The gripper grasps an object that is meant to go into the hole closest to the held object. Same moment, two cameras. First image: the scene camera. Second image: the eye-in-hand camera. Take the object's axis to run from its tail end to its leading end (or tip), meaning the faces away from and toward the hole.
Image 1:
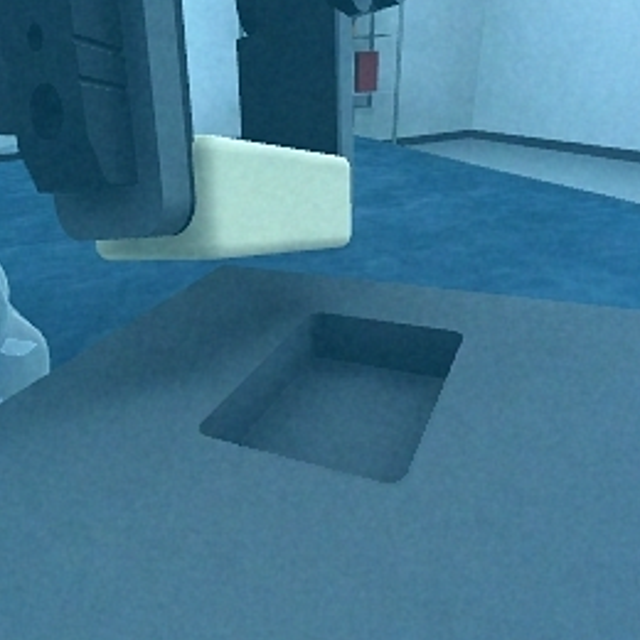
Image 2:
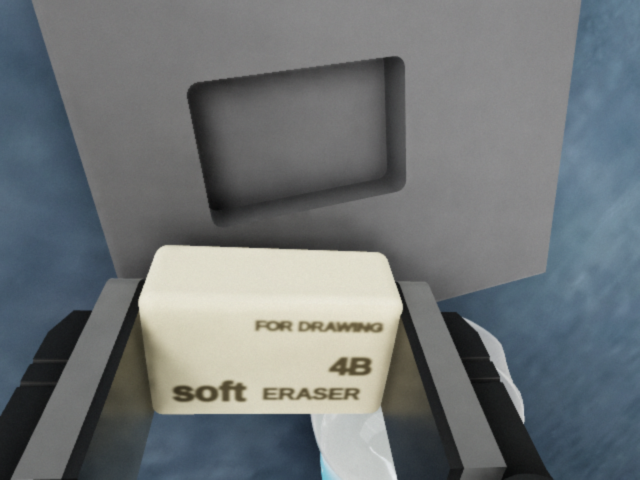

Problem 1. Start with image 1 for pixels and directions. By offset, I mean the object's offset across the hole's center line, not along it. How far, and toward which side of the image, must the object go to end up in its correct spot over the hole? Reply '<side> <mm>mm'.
right 16.9mm

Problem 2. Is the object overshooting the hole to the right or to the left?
left

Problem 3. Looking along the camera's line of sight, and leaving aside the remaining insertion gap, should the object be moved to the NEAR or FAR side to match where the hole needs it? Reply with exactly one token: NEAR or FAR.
NEAR

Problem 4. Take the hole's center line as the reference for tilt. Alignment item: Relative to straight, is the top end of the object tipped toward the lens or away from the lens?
The top end is tipped 15° away from the lens.

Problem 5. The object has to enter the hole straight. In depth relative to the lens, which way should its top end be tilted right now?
Toward the lens

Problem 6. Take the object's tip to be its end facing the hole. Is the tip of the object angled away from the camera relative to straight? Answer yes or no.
no
